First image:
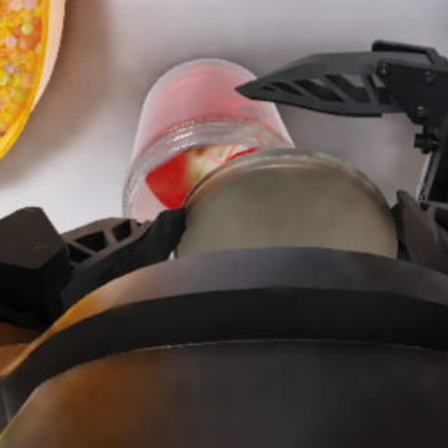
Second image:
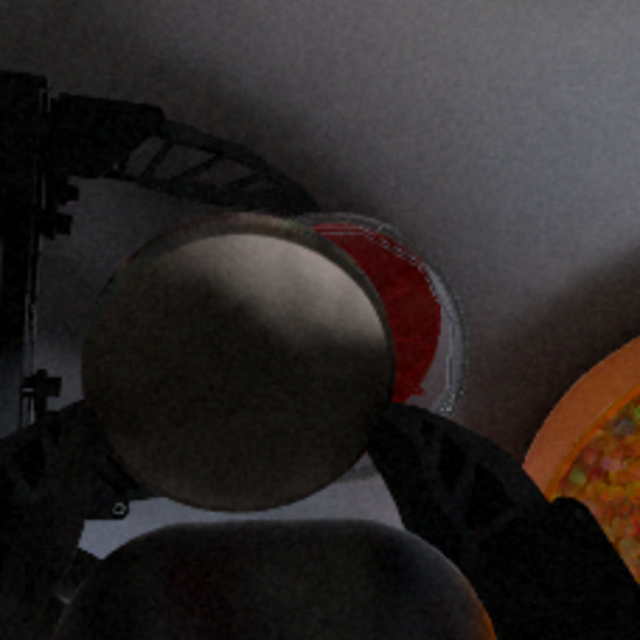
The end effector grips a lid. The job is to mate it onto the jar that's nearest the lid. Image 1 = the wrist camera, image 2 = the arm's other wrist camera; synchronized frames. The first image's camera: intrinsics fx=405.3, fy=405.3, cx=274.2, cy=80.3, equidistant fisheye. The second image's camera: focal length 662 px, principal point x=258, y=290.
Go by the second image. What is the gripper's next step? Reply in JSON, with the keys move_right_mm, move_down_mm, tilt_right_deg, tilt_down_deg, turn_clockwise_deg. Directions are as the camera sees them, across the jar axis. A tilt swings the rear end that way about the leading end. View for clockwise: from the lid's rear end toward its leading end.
{"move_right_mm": 22.9, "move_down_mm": 0.5, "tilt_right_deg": -12, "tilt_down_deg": -9, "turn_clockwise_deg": 0}

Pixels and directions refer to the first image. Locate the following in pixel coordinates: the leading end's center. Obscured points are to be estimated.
x=285, y=248

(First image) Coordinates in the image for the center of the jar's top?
x=221, y=223

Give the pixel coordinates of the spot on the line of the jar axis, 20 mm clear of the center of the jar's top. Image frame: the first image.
x=226, y=257

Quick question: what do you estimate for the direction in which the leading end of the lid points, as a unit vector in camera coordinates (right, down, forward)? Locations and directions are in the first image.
[0.02, -0.21, 0.98]

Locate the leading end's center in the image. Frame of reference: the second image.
x=239, y=364

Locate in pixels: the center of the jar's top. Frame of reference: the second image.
x=326, y=354

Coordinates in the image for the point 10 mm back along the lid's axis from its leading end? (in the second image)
x=240, y=379

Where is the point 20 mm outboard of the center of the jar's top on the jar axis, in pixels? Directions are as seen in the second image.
x=322, y=370

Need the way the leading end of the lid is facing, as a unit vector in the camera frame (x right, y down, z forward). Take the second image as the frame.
[-0.05, -0.29, 0.96]

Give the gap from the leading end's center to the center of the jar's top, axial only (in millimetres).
19 mm

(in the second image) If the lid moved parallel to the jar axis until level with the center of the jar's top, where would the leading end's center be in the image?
x=251, y=350

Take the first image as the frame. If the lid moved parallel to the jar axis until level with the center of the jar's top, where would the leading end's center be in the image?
x=275, y=217
